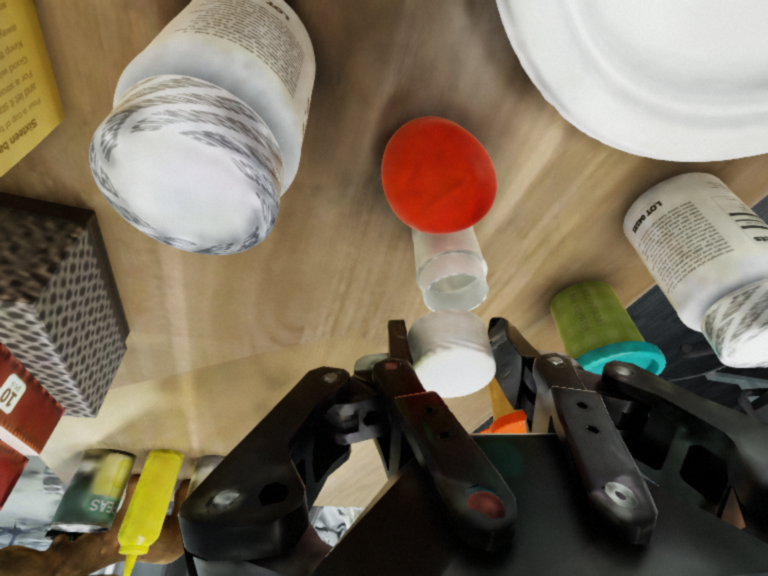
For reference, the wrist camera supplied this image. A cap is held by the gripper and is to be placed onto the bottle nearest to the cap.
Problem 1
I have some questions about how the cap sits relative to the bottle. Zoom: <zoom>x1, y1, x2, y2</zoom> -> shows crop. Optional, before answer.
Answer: <zoom>350, 280, 510, 440</zoom>
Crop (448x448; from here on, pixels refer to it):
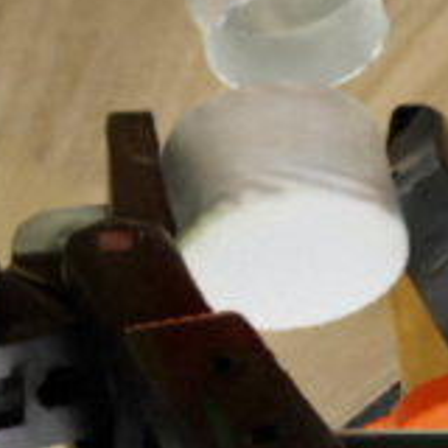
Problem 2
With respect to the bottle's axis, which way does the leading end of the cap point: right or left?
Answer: Left
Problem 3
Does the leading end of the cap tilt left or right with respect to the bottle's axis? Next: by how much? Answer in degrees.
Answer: 1.7° left
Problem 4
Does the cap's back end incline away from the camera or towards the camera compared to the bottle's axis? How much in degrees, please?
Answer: 5.9° towards
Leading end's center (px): [269, 156]
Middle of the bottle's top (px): [296, 43]
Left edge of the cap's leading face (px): [160, 176]
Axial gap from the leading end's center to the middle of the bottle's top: 21 mm
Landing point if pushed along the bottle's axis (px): [251, 46]
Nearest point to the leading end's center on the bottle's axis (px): [318, 154]
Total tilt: 6.2°
